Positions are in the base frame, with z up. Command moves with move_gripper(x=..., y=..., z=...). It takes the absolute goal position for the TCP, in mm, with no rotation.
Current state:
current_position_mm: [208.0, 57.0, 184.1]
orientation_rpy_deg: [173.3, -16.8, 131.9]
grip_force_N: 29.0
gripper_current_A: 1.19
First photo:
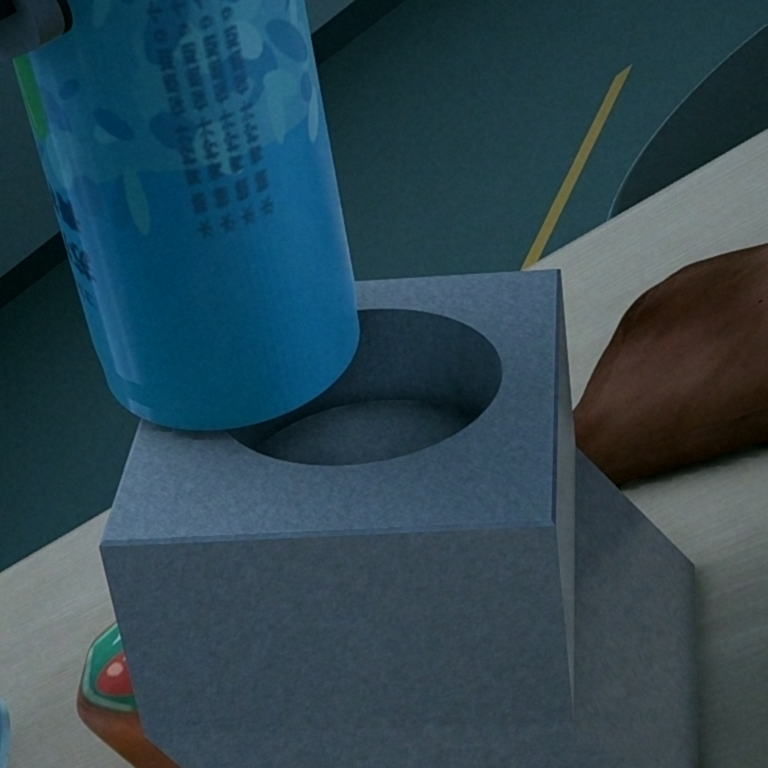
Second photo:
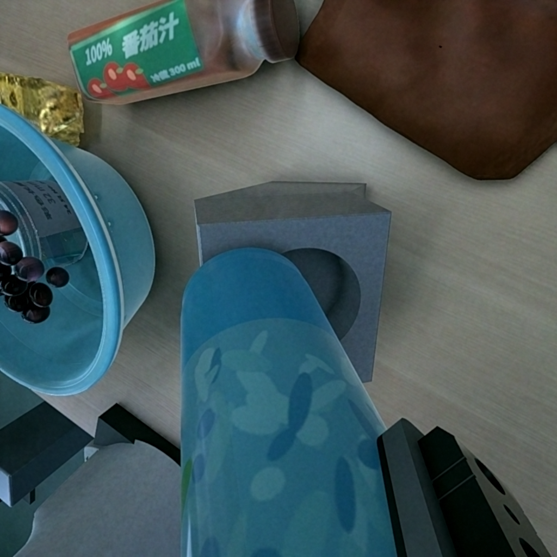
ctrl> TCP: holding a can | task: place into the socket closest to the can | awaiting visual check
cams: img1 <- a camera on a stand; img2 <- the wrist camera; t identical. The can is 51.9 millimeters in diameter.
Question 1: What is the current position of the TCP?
[208.0, 57.0, 184.1]
